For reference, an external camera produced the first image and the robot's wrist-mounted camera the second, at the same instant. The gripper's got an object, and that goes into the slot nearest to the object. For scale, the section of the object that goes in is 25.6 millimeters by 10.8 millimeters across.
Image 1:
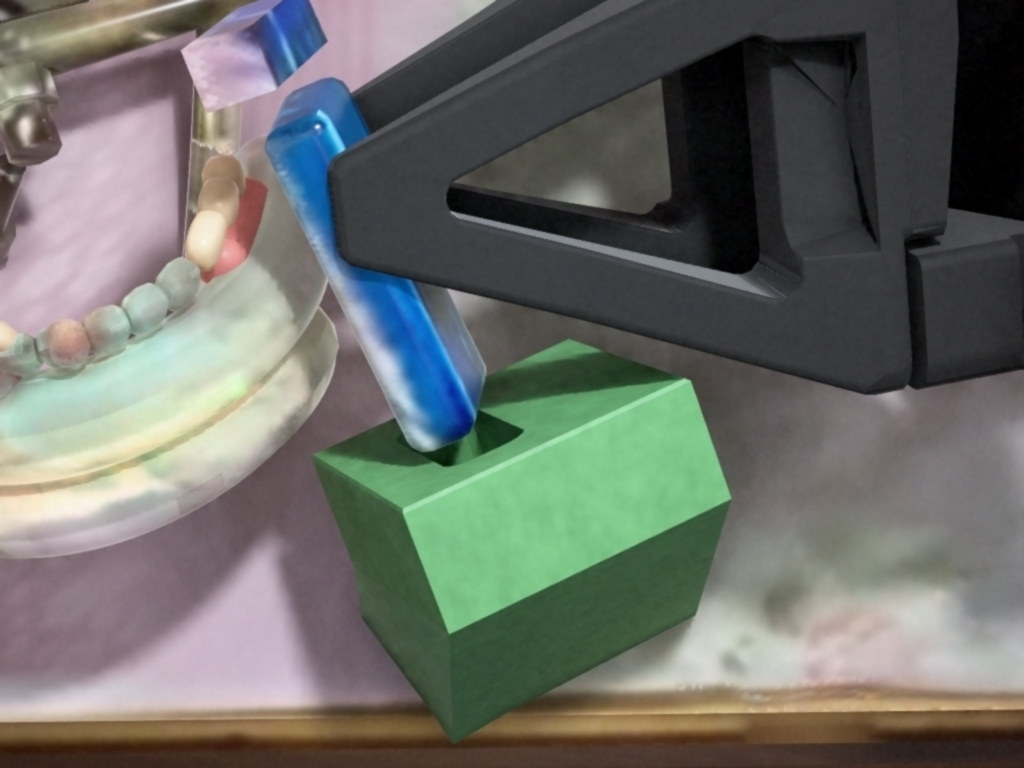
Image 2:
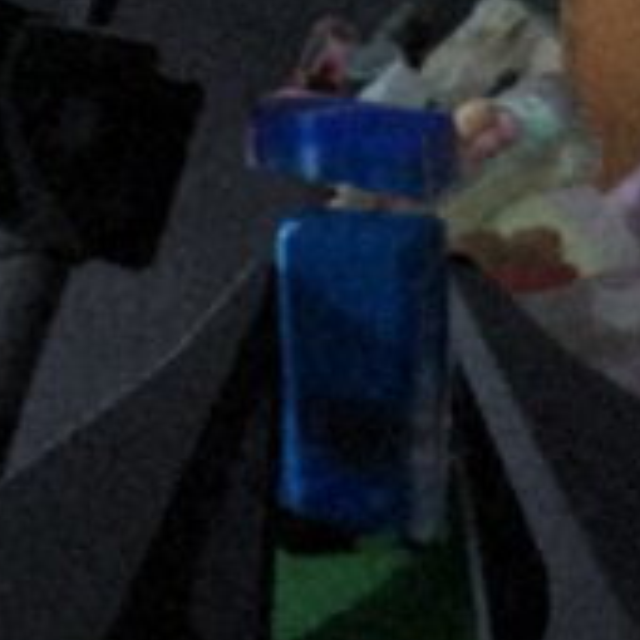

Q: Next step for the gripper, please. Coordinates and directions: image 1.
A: Twist the object 26.7° counterclockwise, as seen from its back end. Then slide it straight in.
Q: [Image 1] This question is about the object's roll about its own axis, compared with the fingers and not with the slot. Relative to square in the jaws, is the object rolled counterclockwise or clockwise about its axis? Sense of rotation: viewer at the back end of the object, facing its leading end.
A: Clockwise
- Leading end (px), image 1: (452, 421)
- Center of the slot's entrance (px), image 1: (457, 435)
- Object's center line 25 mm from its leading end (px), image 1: (389, 264)
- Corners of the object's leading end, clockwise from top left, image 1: (433, 403), (490, 383), (475, 440), (414, 460)
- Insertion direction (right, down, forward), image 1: [0.33, 0.91, 0.26]
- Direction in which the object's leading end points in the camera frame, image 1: [0.35, 0.89, 0.28]
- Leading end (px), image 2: (363, 515)
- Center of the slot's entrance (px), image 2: (362, 524)
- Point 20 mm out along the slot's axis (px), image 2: (366, 432)
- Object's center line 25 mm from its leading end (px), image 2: (368, 391)
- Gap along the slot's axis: 2.2 mm
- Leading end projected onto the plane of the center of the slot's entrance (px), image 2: (363, 524)
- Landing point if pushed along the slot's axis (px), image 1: (457, 435)
